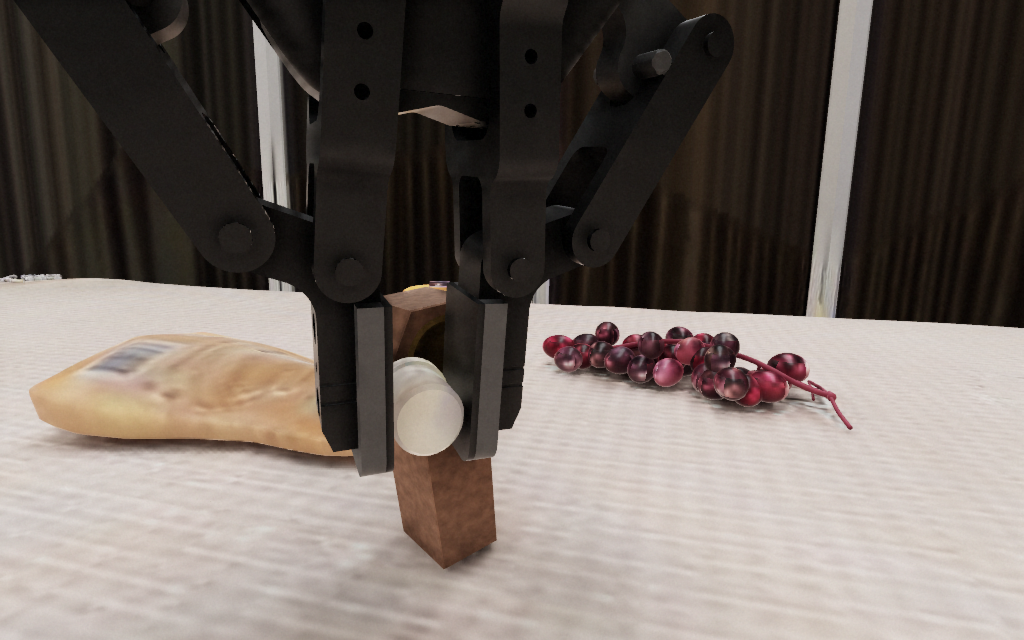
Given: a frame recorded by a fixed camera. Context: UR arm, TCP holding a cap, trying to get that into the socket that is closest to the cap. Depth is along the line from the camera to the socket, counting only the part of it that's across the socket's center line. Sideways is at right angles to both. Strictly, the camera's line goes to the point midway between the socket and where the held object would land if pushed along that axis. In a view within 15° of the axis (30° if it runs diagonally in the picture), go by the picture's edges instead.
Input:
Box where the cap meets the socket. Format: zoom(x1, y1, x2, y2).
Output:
zoom(240, 230, 520, 510)
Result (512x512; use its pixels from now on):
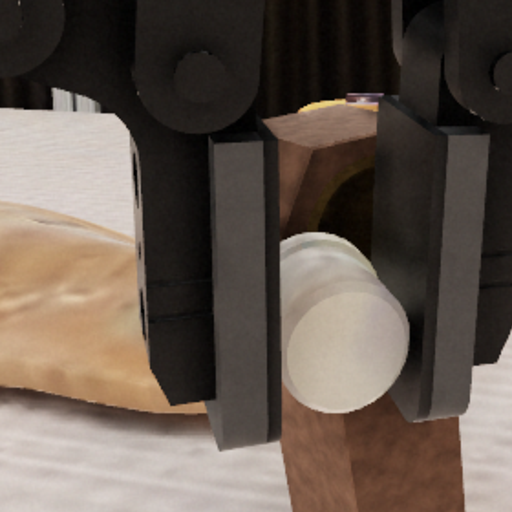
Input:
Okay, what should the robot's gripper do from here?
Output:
Tilt the cap's tail end 11° toward the top of the picture and 10° away from the viewer, pivoting on its leading end. Shift the cap 10.8 mm toward the top of the picture and 9.8 mm away from the viewer. Then slide it straight in.
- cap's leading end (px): [310, 295]
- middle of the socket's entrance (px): [382, 242]
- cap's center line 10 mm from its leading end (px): [329, 324]
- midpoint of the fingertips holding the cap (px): [329, 348]
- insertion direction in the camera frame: [-0.61, -0.15, 0.78]
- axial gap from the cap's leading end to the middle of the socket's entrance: 4.4 mm
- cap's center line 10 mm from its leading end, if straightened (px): [348, 315]
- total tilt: 15°
